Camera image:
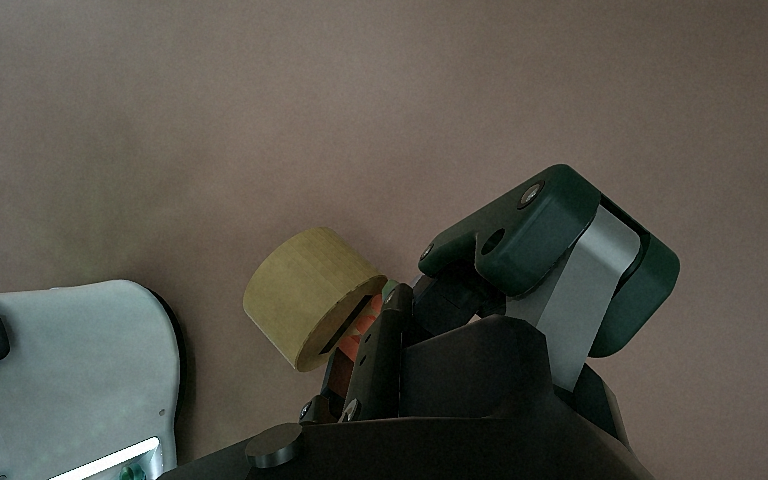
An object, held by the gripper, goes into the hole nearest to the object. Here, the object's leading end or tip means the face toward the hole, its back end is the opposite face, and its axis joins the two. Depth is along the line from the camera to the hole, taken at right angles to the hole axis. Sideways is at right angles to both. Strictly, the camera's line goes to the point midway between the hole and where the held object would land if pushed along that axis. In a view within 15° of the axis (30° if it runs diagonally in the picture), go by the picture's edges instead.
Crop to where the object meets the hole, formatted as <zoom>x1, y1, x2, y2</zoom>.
<zoom>250, 250, 400, 400</zoom>
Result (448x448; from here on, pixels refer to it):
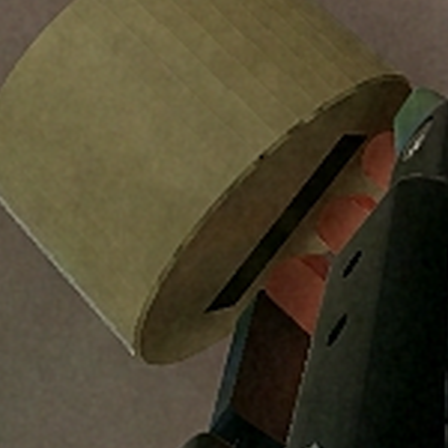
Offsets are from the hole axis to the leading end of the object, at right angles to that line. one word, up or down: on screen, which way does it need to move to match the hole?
down
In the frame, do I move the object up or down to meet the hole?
down
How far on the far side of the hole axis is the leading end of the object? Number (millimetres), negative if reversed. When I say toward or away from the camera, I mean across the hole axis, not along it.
0
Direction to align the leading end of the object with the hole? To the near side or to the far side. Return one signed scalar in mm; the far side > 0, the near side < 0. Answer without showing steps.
0
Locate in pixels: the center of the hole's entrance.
[287, 223]
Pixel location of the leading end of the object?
[330, 203]
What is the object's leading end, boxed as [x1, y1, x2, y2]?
[257, 124, 400, 283]
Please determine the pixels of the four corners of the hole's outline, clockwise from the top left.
[343, 134], [368, 135], [234, 305], [203, 313]
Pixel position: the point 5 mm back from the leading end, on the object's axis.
[354, 226]
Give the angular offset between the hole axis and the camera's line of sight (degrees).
73
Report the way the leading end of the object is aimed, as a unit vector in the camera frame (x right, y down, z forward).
[-0.72, -0.59, 0.36]
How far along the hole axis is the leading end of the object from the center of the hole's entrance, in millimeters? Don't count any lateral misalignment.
3 mm
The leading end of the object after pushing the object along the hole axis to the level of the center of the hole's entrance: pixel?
[317, 191]
